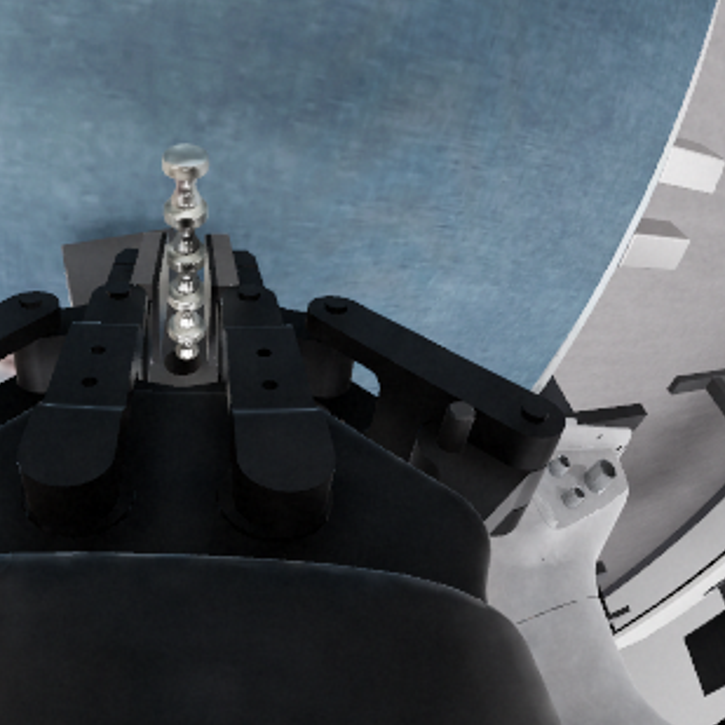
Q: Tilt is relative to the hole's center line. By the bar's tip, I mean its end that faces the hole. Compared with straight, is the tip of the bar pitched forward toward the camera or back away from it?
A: The tip is pitched back away from the camera.
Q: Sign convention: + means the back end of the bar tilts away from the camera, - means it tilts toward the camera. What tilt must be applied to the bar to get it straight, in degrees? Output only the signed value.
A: +6.1
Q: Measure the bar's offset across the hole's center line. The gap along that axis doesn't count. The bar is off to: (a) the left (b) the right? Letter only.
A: b
